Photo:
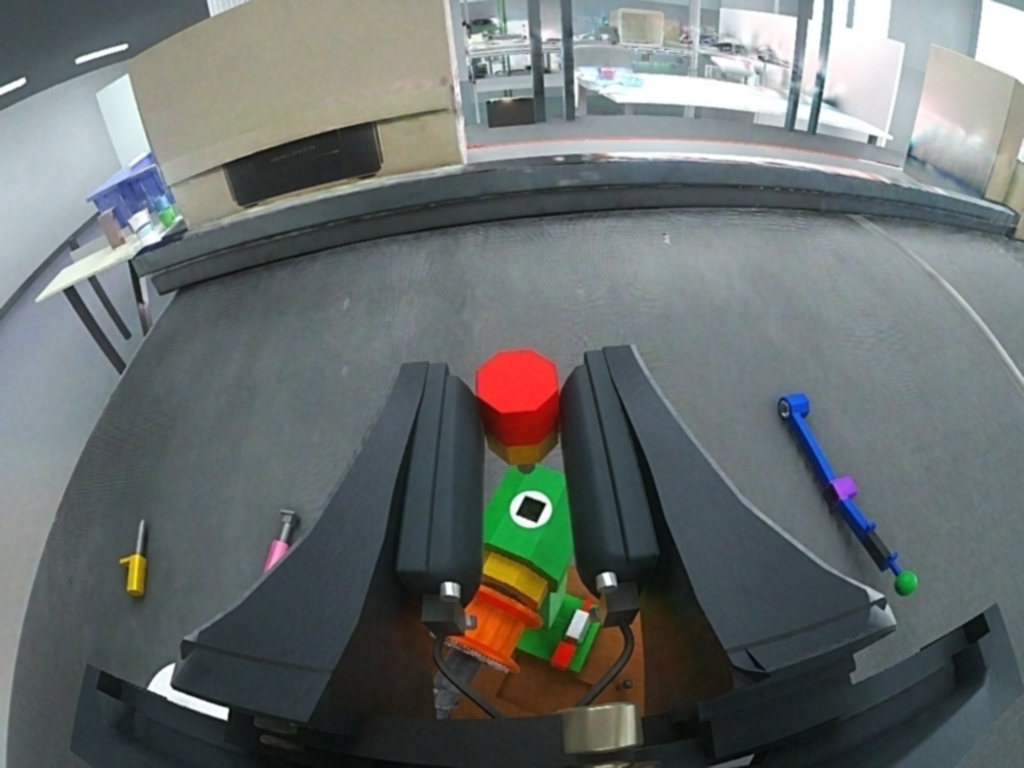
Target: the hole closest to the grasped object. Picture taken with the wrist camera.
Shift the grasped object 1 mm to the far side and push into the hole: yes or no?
No. Tilt the grasped object's upper end 3.8° to the far side, pivoting on its lower end. Then make that move, and slide it straight in.
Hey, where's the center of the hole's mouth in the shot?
(531, 508)
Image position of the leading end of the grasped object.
(526, 468)
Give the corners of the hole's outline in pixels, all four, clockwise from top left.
(525, 496), (545, 504), (536, 521), (516, 513)
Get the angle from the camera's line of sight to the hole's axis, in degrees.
27.0°
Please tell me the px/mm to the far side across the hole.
2.8
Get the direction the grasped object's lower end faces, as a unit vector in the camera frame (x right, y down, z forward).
[0.08, 0.63, 0.77]
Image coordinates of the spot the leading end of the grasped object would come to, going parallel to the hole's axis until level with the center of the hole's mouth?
(530, 511)
